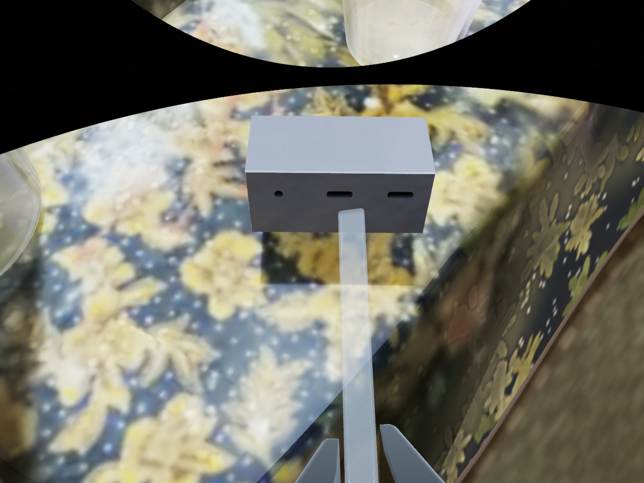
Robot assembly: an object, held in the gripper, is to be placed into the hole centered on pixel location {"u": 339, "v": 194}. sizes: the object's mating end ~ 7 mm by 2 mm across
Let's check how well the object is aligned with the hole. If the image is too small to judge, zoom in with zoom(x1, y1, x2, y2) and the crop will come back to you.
zoom(240, 140, 440, 340)
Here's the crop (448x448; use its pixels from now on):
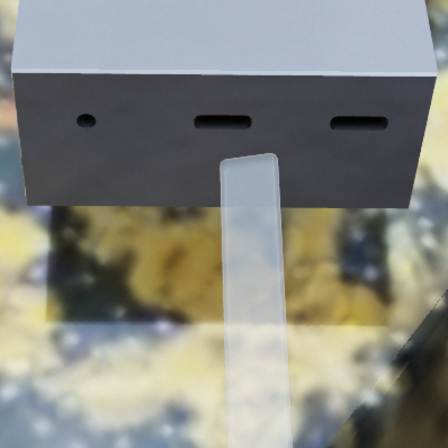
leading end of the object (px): (248, 158)
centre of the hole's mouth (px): (222, 122)
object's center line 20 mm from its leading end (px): (254, 304)
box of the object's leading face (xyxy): [220, 150, 277, 165]
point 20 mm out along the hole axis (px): (226, 238)
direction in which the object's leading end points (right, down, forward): [-0.01, -0.85, 0.53]
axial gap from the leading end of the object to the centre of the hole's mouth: 14.3 mm
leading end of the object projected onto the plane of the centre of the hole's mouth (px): (245, 76)
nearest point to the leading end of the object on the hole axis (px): (225, 203)
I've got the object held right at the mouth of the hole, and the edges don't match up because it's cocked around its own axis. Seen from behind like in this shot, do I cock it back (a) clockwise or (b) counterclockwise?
a
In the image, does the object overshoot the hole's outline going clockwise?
No.
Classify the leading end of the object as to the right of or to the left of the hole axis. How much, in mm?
3.1 mm right
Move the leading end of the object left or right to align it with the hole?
left
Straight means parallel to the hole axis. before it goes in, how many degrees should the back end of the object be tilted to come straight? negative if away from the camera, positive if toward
+8°
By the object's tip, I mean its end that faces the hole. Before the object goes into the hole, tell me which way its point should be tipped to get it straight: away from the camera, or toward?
Away
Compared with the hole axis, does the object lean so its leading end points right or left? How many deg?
0 degrees
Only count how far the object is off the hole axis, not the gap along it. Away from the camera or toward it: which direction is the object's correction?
Away from the camera.
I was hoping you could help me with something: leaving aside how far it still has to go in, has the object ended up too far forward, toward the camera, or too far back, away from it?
forward
